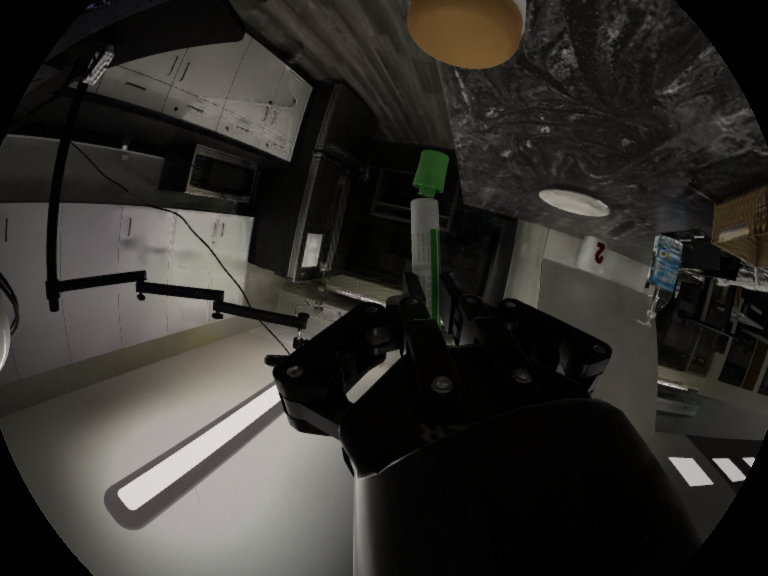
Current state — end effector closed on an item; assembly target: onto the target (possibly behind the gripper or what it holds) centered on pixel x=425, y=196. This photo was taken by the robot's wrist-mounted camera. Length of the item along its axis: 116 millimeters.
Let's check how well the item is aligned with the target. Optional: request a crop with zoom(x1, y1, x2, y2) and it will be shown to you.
zoom(370, 170, 470, 270)
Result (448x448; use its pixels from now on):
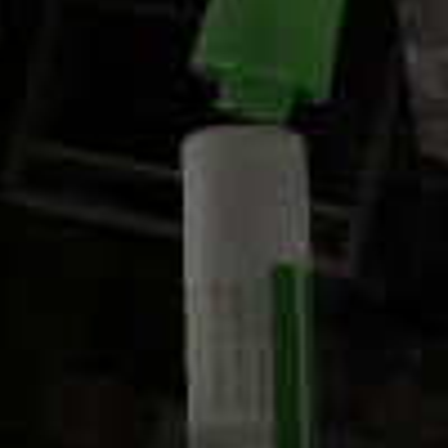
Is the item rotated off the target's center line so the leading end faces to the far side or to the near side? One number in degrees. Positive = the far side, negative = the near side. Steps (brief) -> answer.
If it were straight, the item would be seen about 82° from end-on
It's seen about 75° from end-on
Its tail end leans 82 - 75 = 7° to the near side, so its leading end points to the far side
=> 7
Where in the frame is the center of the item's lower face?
(243, 140)
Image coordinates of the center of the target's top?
(250, 116)
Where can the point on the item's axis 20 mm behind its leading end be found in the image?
(248, 281)
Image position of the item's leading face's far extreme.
(241, 155)
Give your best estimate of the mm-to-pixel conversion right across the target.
7.5
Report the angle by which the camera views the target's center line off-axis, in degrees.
81
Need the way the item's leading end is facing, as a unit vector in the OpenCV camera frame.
[-0.02, -1.00, -0.03]
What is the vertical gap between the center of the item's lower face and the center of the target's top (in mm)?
2.5
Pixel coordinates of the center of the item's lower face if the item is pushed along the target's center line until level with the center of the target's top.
(247, 123)
